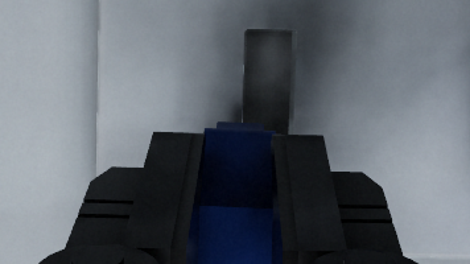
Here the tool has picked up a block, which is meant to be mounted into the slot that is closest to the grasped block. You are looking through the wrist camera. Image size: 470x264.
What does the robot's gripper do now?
Twist the block 2 degrees counterclockwise, as seen from its back end. Move the block 5 mm right and 12 mm towards the camera. Then guide it straight in.

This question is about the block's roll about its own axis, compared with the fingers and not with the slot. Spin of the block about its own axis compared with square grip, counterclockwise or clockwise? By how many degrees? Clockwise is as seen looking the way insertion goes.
clockwise, 1 degree
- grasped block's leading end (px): (237, 184)
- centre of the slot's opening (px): (268, 95)
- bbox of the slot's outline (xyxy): [241, 30, 294, 159]
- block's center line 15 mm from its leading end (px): (236, 217)
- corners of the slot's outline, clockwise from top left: (243, 30), (294, 31), (292, 159), (241, 158)
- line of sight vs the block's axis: 17 degrees
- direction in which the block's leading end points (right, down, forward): [-0.03, -0.12, 0.99]
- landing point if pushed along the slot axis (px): (237, 178)
